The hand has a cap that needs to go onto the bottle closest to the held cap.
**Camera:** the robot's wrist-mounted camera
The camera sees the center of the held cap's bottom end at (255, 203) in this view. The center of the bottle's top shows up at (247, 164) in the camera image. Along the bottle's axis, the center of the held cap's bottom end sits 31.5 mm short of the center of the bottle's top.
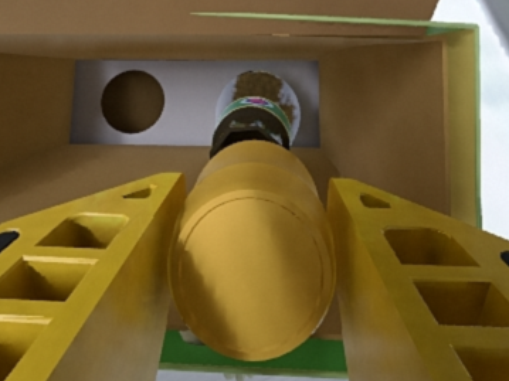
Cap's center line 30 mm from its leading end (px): (251, 261)
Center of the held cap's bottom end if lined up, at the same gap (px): (240, 193)
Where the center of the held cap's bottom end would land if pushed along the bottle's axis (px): (258, 171)
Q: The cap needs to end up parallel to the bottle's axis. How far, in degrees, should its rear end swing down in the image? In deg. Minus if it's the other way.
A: -1
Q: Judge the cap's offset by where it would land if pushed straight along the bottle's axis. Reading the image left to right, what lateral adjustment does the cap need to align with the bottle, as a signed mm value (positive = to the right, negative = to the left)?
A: -4 mm
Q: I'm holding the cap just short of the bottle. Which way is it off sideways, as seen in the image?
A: Right.
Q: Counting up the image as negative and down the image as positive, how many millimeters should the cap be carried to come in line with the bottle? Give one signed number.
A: -2 mm
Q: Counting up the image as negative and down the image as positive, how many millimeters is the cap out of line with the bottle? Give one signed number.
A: +2 mm
